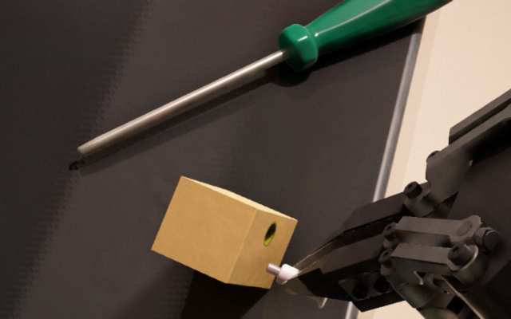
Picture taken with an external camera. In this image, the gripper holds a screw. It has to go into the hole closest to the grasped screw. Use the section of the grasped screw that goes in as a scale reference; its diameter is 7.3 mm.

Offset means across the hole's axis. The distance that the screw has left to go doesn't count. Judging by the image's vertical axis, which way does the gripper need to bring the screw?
Up
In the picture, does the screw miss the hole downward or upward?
It misses downward in the picture.
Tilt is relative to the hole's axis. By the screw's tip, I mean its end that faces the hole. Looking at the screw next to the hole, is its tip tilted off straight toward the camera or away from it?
Its tip is tilted off toward the camera.
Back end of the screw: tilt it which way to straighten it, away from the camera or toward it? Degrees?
Toward the camera, 13°
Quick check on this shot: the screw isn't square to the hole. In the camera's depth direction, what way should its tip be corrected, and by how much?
Away from the camera, 13°
